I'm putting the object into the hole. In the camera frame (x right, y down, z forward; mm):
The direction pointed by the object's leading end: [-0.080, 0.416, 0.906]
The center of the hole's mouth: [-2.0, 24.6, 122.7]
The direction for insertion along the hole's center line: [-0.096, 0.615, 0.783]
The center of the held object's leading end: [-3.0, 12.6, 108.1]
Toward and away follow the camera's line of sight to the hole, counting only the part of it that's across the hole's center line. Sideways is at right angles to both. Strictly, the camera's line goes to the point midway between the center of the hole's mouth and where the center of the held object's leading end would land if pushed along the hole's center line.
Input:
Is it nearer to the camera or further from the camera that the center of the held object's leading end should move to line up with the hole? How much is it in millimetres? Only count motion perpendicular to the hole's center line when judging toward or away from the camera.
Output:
nearer, 0.1 mm
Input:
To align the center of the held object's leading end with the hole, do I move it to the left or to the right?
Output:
right
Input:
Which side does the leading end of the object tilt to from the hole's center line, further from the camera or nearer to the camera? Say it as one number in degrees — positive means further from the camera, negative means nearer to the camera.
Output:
13
